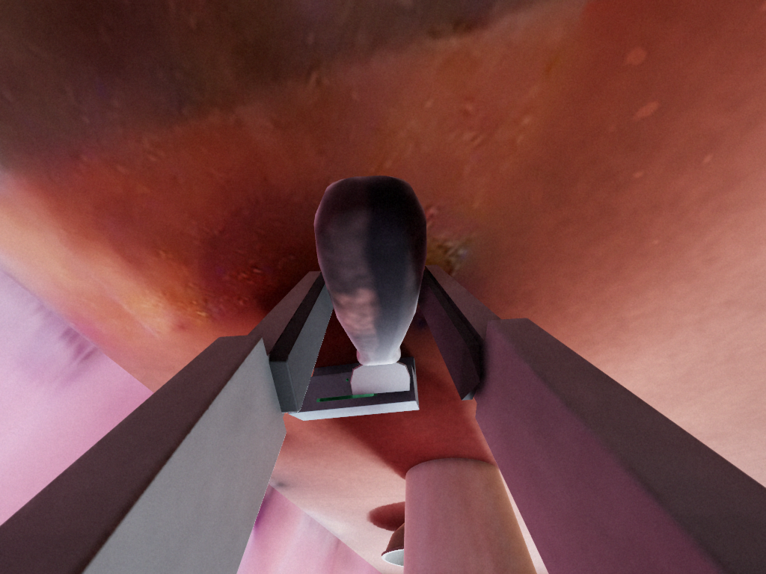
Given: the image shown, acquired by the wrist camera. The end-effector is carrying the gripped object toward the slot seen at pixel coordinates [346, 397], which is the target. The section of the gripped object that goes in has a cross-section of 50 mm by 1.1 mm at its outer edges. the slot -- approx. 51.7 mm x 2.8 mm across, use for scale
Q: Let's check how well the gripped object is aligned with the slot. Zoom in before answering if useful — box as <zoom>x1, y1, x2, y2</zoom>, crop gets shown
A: <zoom>210, 180, 480, 450</zoom>
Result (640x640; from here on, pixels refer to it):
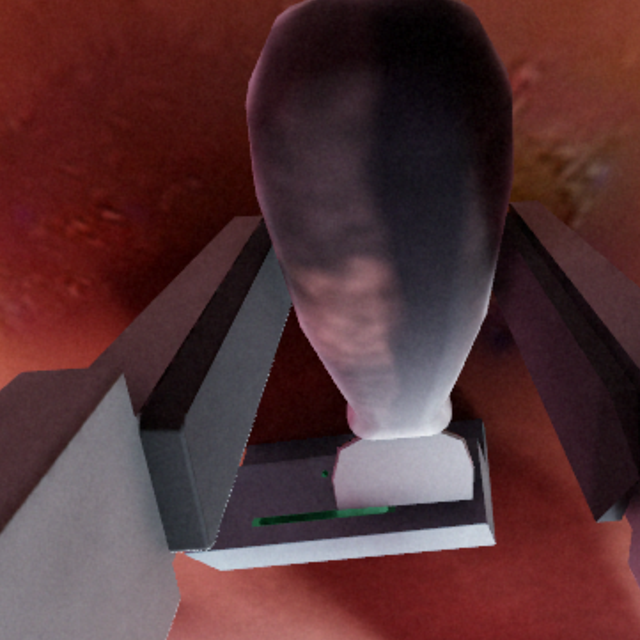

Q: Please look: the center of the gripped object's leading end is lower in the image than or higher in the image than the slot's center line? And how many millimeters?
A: 0.3 mm higher

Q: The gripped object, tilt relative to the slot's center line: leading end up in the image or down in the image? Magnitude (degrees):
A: 4° up

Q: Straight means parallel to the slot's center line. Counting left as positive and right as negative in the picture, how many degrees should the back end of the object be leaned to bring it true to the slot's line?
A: 12°

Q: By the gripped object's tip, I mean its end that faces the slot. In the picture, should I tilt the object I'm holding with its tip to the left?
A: No

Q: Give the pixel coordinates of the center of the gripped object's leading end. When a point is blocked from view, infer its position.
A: (405, 503)

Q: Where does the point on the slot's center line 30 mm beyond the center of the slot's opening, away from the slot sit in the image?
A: (294, 491)

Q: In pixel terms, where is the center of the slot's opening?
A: (322, 515)

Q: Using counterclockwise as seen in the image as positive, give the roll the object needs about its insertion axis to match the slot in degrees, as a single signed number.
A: -2

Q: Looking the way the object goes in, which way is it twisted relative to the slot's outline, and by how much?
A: Counterclockwise, 2°

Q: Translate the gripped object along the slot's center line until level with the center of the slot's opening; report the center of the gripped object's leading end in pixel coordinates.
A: (409, 508)

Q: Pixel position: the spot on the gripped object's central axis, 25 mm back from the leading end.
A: (404, 485)

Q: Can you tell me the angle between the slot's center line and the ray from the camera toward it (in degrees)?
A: 25

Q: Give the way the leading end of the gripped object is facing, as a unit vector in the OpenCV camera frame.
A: [0.01, 0.59, 0.81]

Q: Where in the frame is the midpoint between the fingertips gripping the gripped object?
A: (389, 254)

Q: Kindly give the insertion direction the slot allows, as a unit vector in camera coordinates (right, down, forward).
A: [0.21, 0.62, 0.75]

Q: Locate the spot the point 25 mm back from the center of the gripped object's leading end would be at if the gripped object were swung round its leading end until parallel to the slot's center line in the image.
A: (388, 481)
